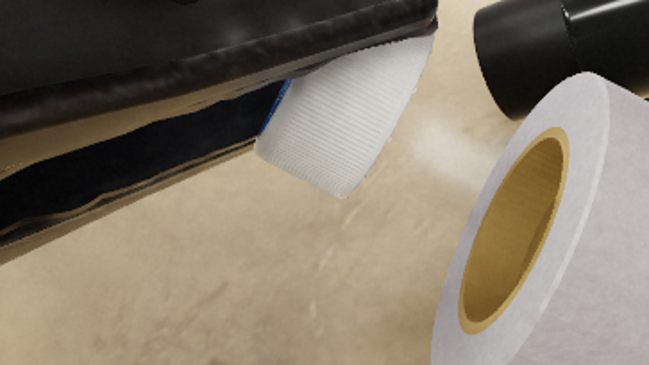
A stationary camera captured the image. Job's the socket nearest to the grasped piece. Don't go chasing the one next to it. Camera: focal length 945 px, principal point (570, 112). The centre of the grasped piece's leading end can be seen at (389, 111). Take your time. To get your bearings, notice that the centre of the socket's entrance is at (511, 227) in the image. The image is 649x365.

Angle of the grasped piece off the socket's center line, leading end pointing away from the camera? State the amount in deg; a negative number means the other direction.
0
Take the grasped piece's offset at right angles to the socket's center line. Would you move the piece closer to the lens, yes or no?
Yes
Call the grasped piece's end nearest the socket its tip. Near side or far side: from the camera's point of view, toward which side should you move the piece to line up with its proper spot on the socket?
Near side
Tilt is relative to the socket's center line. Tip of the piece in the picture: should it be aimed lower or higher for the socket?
higher
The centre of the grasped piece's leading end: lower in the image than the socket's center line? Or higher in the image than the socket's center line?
higher
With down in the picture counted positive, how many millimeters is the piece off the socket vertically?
-8.3 mm
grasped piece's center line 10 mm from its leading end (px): (329, 81)
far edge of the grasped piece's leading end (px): (376, 108)
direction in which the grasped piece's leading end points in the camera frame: [0.84, 0.46, 0.30]
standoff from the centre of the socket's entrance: 24.7 mm
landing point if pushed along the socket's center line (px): (527, 177)
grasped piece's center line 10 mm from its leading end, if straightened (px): (328, 83)
